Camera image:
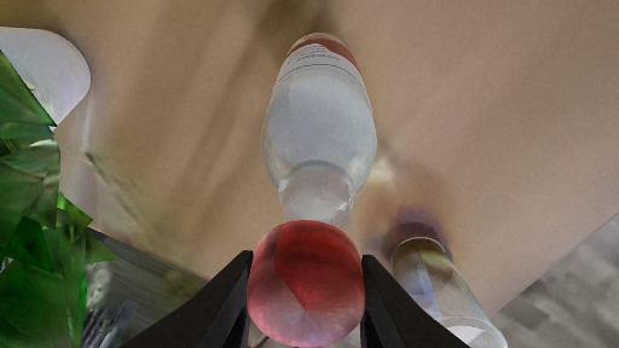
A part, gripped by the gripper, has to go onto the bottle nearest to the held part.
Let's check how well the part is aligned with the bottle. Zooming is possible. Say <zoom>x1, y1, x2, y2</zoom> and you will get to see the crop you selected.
<zoom>170, 78, 440, 348</zoom>
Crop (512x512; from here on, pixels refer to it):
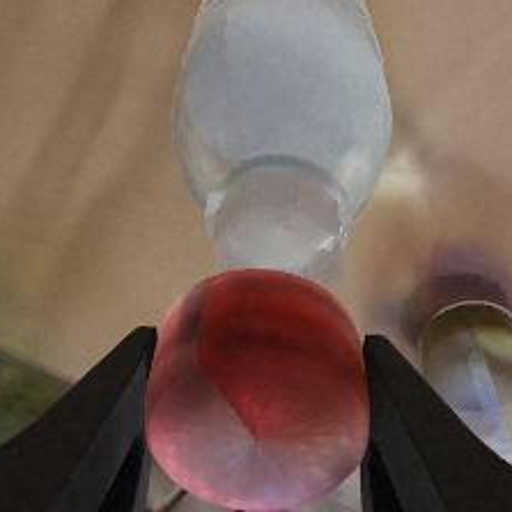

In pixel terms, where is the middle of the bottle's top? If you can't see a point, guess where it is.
(277, 260)

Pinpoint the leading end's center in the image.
(259, 354)

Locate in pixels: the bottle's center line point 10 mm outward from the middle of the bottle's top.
(276, 291)

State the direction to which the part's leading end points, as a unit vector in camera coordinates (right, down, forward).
[0.02, -0.48, 0.88]

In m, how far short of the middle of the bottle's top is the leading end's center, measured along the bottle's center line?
0.034 m

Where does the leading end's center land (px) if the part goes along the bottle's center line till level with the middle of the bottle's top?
(265, 235)

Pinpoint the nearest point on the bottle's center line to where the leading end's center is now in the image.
(275, 382)

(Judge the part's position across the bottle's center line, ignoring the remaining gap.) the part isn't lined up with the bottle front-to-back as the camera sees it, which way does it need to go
back, away from the camera

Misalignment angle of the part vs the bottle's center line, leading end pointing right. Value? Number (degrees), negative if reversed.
-1

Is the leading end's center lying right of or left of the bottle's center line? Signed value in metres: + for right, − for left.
-0.003

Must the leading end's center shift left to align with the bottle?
No
